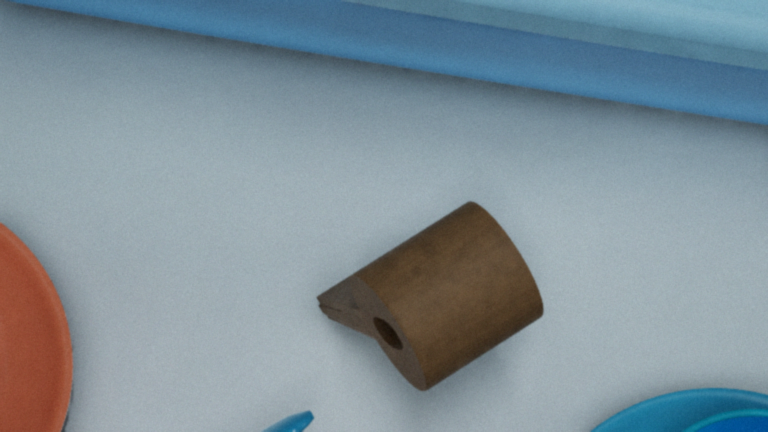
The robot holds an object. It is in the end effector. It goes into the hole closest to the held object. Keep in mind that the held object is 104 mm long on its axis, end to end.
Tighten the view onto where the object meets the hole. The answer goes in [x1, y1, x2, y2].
[260, 192, 500, 432]
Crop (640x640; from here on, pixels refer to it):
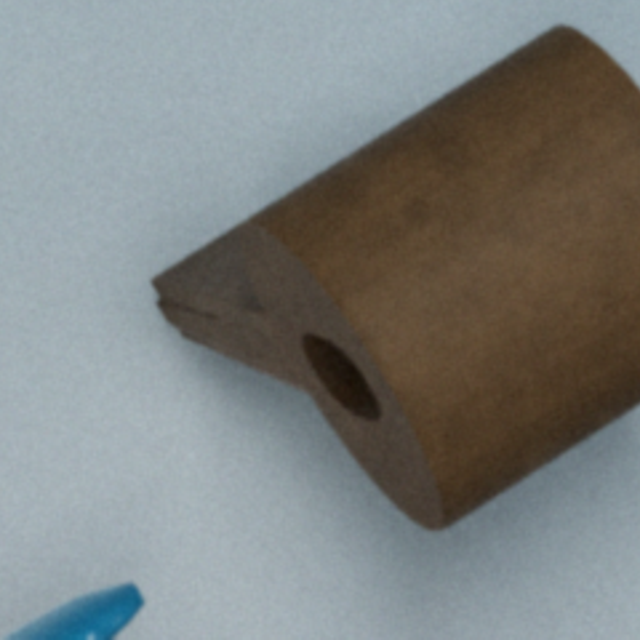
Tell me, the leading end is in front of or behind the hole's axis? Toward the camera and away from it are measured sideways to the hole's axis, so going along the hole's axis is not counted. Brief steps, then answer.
Leading end at x=138, y=593, hole at x=340, y=377
Gap along the axis ≈ 26.4 mm
Pushed straight in, it lands at x=390, y=432
Its miss has a component of 12.6 px toward the viewer
Scale that way ≈ 2.3 px/mm
Offset = 12.6 / 2.3 = 5.5 mm
Final answer: in front
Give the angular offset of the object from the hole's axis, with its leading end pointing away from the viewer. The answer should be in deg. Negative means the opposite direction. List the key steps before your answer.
If it were straight, the object would be seen about 81° from end-on
It's seen about 84° from end-on
Its rear end leans 84 - 81 = 3° away from the viewer, so its leading end points toward the viewer
Final answer: -3
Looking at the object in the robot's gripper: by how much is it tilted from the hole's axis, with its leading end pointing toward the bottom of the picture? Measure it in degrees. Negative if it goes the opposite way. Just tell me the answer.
+3
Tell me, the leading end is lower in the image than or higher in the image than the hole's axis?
lower
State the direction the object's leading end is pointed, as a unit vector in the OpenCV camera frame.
[0.86, -0.48, 0.16]
